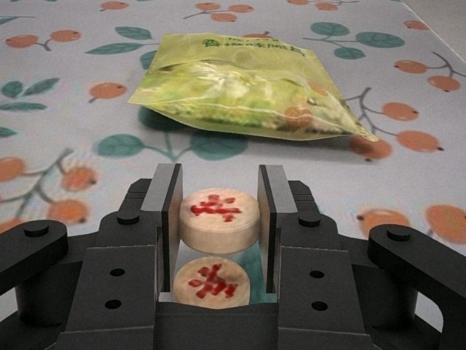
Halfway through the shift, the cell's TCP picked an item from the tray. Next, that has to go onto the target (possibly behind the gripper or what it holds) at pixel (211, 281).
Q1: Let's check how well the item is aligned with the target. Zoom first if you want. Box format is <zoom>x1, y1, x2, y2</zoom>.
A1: <zoom>160, 160, 340, 340</zoom>
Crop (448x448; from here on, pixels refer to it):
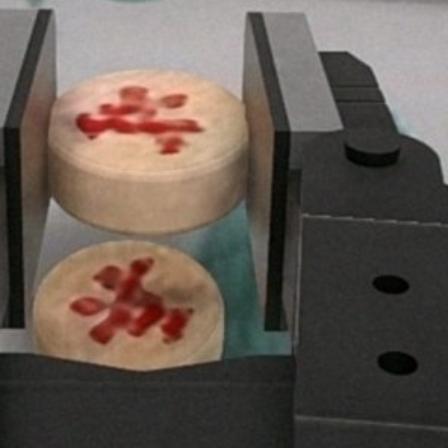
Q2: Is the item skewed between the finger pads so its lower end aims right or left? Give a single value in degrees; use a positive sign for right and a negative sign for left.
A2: 0
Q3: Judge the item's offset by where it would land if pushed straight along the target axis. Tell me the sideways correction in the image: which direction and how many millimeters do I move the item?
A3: Left, 2.3 mm
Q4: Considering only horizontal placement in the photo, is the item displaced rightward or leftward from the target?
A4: It's displaced rightward.
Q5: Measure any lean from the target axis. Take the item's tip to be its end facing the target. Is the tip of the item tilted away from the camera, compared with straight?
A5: No
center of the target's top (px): (128, 301)
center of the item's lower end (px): (148, 182)
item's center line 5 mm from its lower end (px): (148, 147)
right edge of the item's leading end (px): (250, 182)
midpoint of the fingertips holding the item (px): (149, 107)
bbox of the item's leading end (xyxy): [45, 130, 250, 242]
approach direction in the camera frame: [-0.03, 0.83, 0.56]
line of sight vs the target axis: 45°
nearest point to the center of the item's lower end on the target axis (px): (129, 182)
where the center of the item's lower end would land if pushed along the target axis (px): (146, 300)
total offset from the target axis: 2.3 mm
